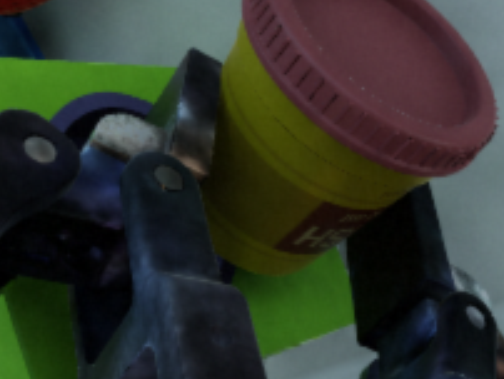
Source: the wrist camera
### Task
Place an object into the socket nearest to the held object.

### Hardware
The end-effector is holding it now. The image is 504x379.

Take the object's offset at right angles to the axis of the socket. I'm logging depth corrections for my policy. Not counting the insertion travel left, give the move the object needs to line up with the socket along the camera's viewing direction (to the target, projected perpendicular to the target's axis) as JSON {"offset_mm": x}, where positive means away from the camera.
{"offset_mm": -20.2}
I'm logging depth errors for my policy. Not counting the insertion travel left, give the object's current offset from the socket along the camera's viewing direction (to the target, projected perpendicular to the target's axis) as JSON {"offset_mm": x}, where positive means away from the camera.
{"offset_mm": 20.2}
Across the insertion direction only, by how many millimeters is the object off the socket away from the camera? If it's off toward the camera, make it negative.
+20.2 mm
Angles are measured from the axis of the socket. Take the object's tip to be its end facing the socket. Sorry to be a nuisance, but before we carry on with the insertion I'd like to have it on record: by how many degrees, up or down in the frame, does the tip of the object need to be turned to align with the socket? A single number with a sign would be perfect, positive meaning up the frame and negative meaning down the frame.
+15°
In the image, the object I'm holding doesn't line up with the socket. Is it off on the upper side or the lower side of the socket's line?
lower
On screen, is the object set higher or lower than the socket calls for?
lower
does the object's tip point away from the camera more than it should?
yes
